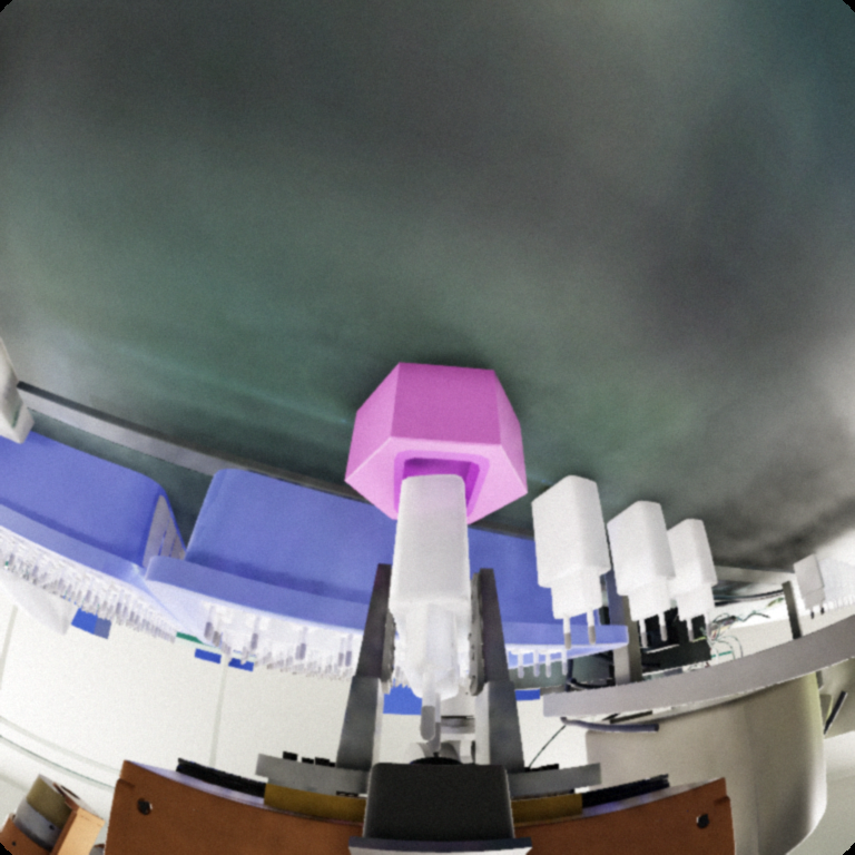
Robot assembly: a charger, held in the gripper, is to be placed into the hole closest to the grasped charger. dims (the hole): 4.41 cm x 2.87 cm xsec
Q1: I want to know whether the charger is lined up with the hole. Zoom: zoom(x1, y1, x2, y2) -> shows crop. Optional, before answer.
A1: zoom(240, 340, 700, 800)
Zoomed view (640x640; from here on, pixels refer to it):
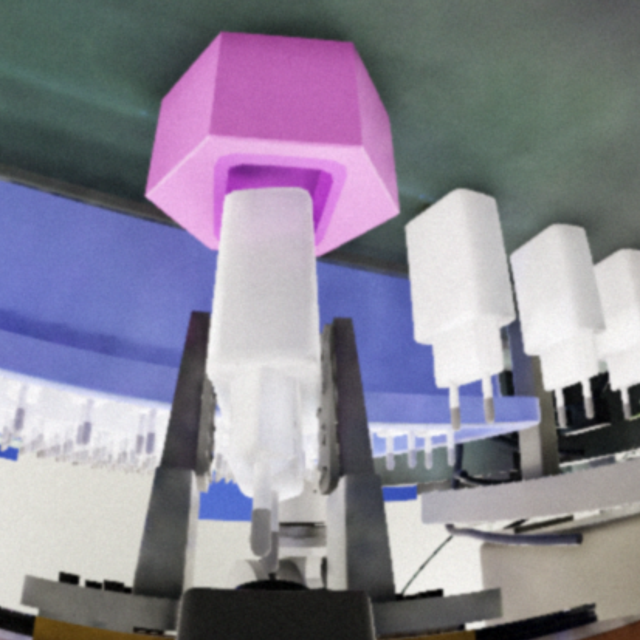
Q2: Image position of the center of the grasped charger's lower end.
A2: [272, 236]
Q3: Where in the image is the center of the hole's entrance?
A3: [274, 207]
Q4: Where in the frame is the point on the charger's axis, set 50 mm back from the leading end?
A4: [269, 387]
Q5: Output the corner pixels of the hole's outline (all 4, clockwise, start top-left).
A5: [226, 162], [337, 169], [312, 243], [223, 237]
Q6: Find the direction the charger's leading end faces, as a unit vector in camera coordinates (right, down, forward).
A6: [0.03, -0.57, 0.82]
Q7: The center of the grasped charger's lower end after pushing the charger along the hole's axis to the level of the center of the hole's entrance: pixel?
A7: [272, 216]
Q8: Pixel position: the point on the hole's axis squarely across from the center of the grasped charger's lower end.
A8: [273, 227]
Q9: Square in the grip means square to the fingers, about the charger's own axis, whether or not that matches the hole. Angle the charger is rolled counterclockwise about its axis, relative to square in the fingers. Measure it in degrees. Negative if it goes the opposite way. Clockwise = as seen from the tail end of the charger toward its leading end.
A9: 8
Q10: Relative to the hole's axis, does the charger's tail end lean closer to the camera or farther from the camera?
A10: closer
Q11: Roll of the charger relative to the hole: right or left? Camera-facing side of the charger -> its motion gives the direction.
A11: left
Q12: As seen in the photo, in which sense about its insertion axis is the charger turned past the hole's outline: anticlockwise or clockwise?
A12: anticlockwise
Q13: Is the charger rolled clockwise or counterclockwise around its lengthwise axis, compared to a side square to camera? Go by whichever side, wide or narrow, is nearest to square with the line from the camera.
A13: counterclockwise
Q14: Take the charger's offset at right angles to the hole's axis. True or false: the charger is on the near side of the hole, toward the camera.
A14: False
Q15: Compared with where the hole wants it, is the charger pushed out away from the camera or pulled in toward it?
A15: Pushed out
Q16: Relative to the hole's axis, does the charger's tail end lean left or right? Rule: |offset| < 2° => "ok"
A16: ok
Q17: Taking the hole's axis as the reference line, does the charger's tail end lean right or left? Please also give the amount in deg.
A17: right, 1°
